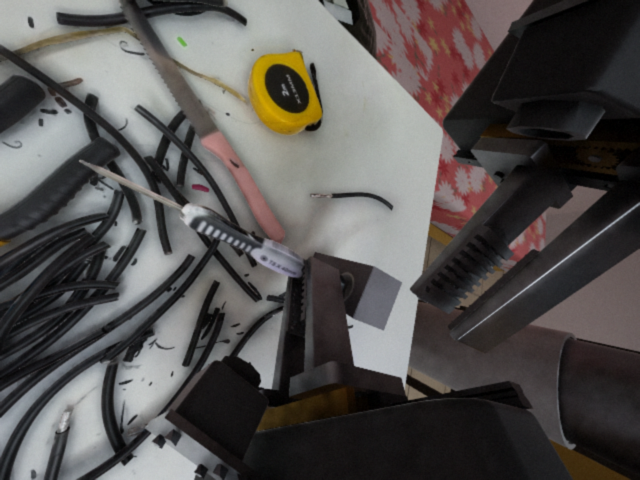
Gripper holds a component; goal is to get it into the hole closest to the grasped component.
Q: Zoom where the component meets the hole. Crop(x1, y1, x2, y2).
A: crop(240, 210, 390, 360)
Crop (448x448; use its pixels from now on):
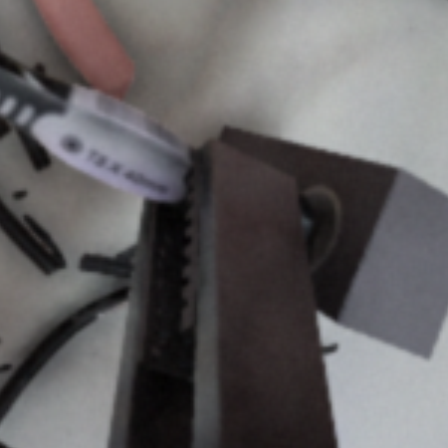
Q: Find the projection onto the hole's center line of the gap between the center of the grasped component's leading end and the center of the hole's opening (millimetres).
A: 5 mm
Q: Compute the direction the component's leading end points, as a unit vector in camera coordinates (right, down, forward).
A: [0.78, 0.46, 0.42]
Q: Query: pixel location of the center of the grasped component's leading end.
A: [290, 231]
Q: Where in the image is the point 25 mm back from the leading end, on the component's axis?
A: [205, 189]
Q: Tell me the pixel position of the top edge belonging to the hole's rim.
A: [323, 193]
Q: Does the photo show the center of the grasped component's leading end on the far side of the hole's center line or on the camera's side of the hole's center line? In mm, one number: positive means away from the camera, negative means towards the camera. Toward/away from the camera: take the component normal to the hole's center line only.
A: -2
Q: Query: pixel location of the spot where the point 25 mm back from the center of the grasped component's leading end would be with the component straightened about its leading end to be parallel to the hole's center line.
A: [205, 191]
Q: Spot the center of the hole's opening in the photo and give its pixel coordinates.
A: [306, 230]
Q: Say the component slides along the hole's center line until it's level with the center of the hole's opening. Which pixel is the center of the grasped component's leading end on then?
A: [307, 239]
